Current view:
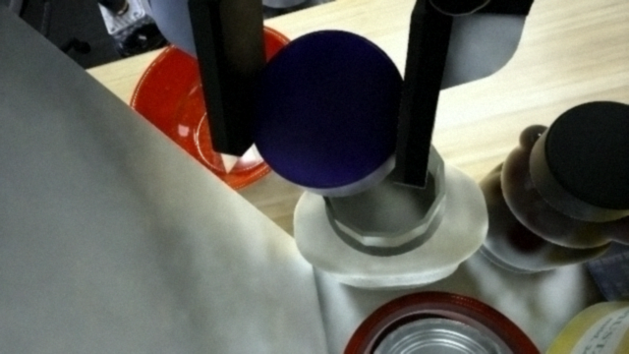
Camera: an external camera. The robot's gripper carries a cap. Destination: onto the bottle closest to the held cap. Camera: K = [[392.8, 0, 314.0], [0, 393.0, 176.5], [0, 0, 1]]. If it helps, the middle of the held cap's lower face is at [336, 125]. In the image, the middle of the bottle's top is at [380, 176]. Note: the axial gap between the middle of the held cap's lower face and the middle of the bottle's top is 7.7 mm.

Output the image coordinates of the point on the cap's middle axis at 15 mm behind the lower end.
[325, 109]
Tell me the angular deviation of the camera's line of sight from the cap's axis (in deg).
18.6°
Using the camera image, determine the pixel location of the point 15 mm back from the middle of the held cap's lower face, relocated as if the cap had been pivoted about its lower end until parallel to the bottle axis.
[327, 98]
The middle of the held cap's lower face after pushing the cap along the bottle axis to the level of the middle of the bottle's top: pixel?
[339, 136]
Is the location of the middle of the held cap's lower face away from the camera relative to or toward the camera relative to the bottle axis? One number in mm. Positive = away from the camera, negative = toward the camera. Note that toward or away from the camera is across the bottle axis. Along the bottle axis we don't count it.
+15.6
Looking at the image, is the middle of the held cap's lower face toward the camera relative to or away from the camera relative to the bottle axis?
away
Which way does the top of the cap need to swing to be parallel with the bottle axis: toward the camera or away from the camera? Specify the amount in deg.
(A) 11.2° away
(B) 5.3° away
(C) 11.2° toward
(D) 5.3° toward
A
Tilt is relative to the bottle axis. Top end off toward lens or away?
toward
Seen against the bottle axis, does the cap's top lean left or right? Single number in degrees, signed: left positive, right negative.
+4.6
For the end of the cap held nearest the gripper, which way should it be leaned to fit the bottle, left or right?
right
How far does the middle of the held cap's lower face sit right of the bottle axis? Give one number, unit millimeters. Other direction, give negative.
-9.2
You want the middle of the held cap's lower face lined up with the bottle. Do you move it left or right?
right
